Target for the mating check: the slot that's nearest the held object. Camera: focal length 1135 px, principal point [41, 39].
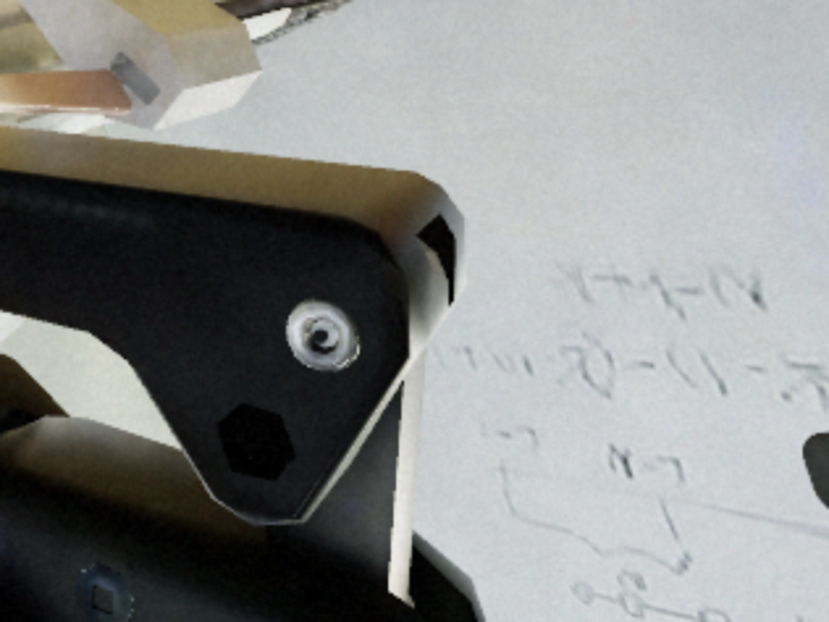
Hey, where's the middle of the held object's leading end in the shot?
[120, 91]

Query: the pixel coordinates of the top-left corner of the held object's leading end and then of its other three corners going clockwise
[104, 76], [113, 69], [137, 107], [127, 114]

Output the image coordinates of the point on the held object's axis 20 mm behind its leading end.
[79, 92]

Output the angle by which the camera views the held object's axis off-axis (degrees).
26

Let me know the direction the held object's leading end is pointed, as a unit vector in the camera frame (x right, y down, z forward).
[0.50, 0.04, 0.86]

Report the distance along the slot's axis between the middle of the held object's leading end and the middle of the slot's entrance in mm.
4 mm

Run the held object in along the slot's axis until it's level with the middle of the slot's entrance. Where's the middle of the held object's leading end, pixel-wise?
[129, 90]

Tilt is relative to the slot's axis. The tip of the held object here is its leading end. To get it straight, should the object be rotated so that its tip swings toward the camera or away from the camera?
Toward the camera

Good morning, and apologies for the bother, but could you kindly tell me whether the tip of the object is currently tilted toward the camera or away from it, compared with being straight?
Away

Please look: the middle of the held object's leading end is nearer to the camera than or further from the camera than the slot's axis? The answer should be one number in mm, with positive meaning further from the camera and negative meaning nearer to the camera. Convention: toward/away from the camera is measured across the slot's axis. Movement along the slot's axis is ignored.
+2

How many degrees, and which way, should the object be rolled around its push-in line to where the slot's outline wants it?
14° counterclockwise.

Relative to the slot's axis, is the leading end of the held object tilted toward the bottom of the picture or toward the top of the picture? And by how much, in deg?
5° down

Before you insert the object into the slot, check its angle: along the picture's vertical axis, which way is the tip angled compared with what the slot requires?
Down
